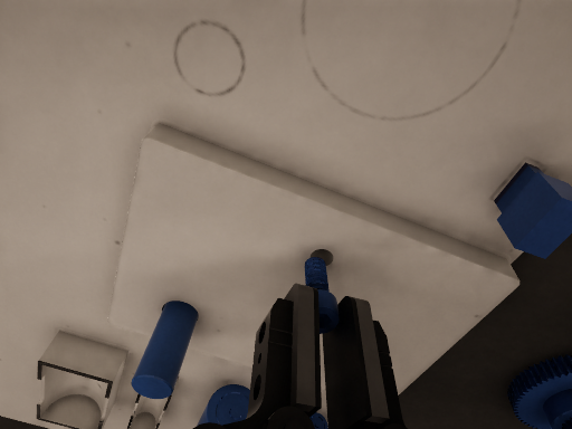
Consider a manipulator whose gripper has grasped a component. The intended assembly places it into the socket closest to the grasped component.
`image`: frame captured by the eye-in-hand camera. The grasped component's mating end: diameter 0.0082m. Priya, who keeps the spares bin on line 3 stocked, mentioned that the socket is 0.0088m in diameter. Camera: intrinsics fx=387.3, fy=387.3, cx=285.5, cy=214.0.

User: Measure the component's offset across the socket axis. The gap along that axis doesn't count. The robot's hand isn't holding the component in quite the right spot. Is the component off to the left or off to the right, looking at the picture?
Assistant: It's off to the left.
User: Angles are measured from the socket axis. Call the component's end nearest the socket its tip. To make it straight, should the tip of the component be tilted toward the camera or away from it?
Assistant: The tip should be tilted 3° toward the camera.
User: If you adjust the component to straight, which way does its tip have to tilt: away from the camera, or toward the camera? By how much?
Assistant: Toward the camera, 3 degrees
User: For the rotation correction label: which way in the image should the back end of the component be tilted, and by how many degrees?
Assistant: Left, 5°
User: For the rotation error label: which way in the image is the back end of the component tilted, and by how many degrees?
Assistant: Right, 5°
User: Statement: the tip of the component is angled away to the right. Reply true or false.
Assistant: false
